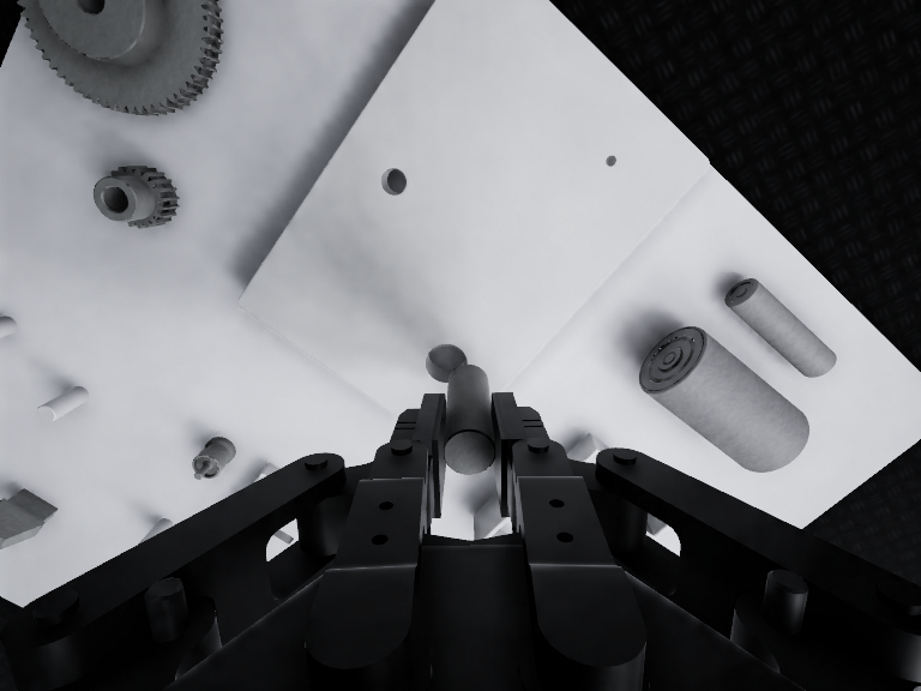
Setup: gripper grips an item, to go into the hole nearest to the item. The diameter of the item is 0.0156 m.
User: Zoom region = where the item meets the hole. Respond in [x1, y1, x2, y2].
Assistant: [390, 300, 560, 470]
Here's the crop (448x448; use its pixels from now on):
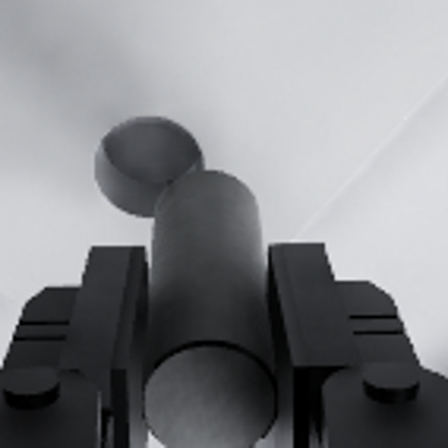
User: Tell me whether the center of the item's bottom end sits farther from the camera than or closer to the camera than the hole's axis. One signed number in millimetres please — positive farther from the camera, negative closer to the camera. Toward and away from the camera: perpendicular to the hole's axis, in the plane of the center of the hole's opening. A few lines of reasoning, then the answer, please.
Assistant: Leading end at [206, 217], hole at [148, 167]
Gap along the axis ≈ 10.3 mm
Pushed straight in, it lands at [206, 189]
Its miss has a component of 18.2 px farther from the camera
Scale that way ≈ 5.99 px/mm
Offset = 18.2 / 5.99 = 3.0 mm
So: 3.0
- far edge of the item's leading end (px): [203, 264]
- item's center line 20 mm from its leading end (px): [207, 281]
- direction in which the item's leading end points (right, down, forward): [0.01, -0.35, 0.94]
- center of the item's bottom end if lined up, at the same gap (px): [145, 194]
